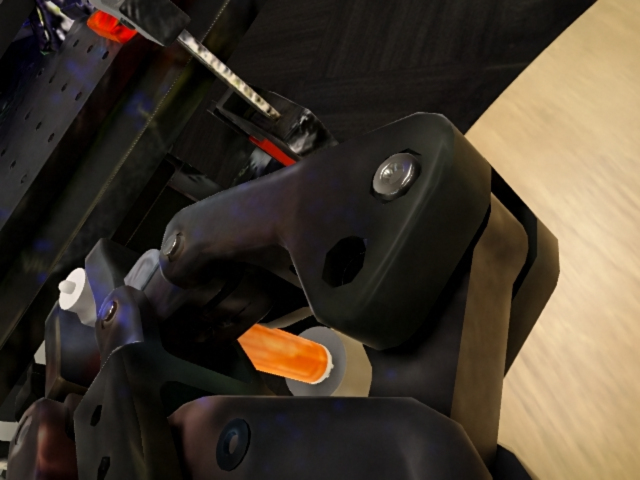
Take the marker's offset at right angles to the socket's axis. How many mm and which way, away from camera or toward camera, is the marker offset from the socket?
5.5 mm toward the camera.
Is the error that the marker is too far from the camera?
No
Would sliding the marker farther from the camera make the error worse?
No
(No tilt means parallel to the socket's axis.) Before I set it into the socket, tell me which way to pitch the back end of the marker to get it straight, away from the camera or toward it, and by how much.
Toward the camera by 2°
